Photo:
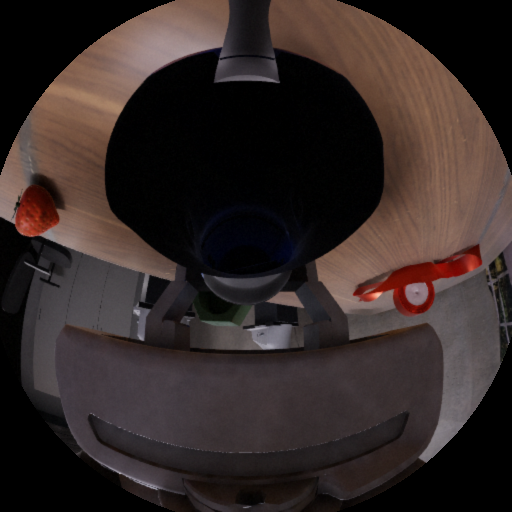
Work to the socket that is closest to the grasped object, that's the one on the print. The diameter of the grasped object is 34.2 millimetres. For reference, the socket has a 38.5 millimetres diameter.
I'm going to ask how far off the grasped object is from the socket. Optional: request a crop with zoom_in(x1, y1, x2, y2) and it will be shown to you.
zoom_in(100, 70, 390, 360)
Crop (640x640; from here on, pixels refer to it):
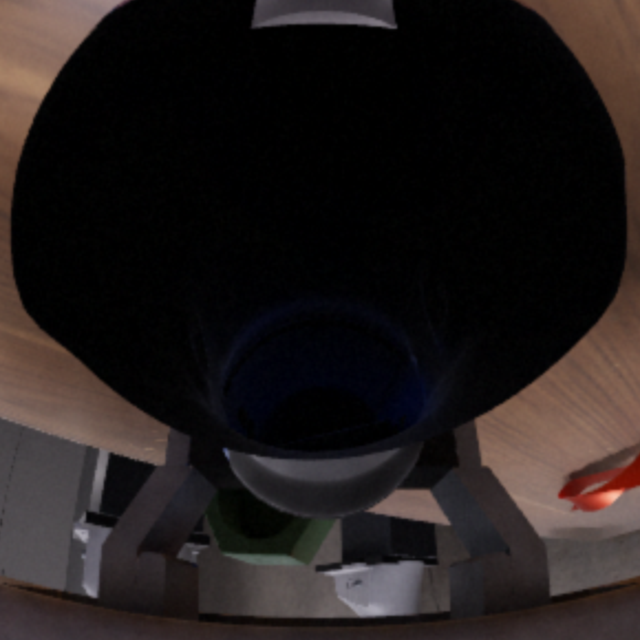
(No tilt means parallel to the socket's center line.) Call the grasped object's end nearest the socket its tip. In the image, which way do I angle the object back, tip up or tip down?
Tip down
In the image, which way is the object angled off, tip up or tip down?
Tip up
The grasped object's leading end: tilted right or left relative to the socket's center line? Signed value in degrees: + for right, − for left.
-10
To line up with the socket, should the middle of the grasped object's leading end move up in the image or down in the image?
up
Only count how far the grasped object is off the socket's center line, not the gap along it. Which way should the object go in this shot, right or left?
It should go left.
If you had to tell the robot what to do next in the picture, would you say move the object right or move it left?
I'd say move it left.
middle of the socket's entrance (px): (258, 495)
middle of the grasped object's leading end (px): (323, 457)
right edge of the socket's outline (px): (301, 494)
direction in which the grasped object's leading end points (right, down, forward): [-0.05, 0.24, 0.97]
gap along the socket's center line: 52.5 mm
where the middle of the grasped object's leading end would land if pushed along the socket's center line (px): (345, 502)
